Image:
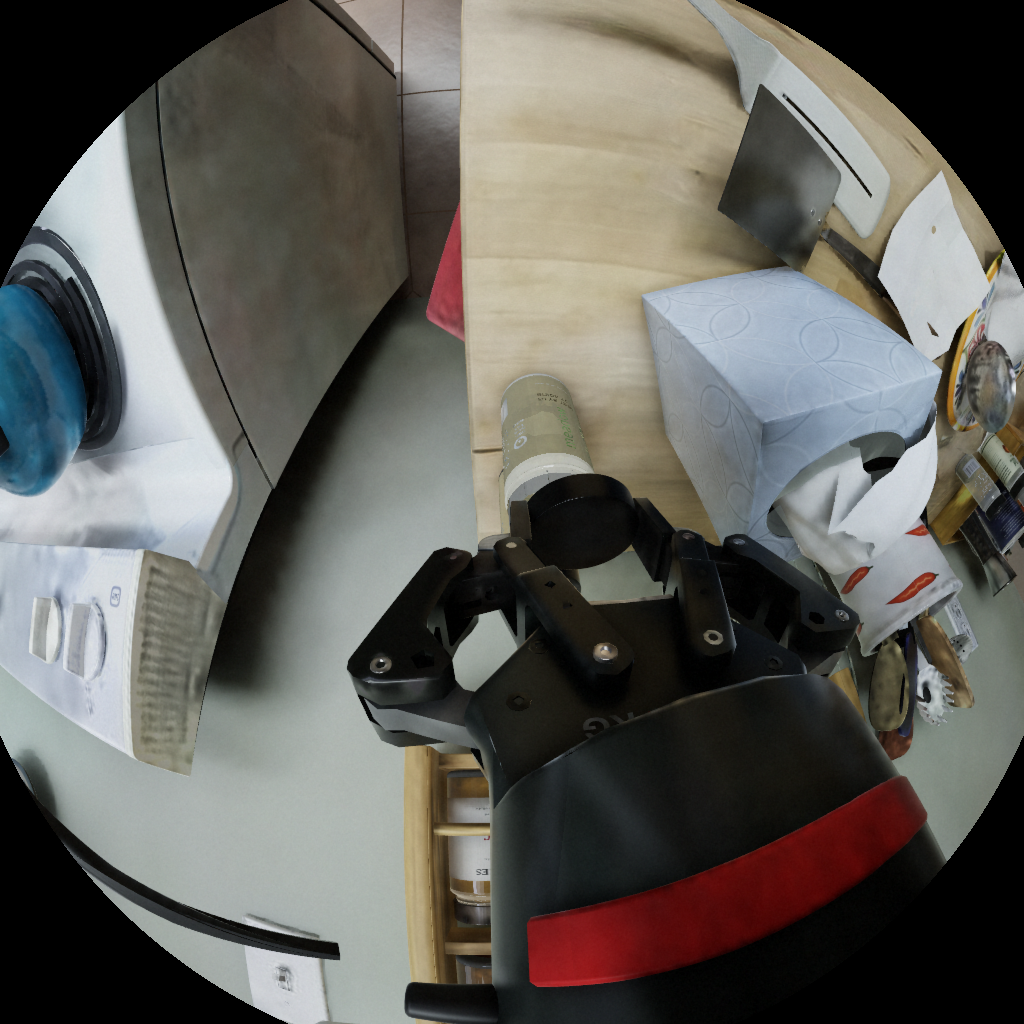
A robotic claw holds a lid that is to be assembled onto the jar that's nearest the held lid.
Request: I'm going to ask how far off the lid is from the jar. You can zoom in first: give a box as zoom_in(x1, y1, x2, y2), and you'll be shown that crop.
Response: zoom_in(470, 390, 710, 630)
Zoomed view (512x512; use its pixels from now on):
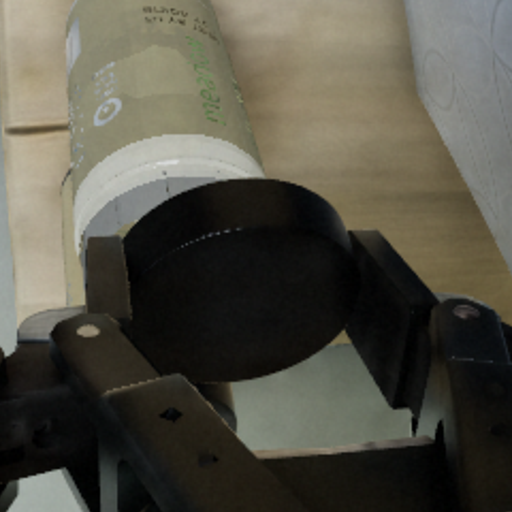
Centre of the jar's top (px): (182, 273)
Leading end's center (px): (231, 266)
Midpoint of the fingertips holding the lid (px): (230, 270)
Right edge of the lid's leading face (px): (347, 242)
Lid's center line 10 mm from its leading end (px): (239, 302)
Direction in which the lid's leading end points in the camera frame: [-0.06, -0.73, 0.68]
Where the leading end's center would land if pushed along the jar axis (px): (226, 246)
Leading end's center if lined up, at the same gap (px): (186, 293)
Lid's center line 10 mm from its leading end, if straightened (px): (239, 303)
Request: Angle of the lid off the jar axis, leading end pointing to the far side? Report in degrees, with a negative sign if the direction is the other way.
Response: 1
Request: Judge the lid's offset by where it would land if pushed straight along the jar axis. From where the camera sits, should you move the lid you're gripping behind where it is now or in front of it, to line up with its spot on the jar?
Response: Behind
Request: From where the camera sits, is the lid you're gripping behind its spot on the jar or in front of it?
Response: In front
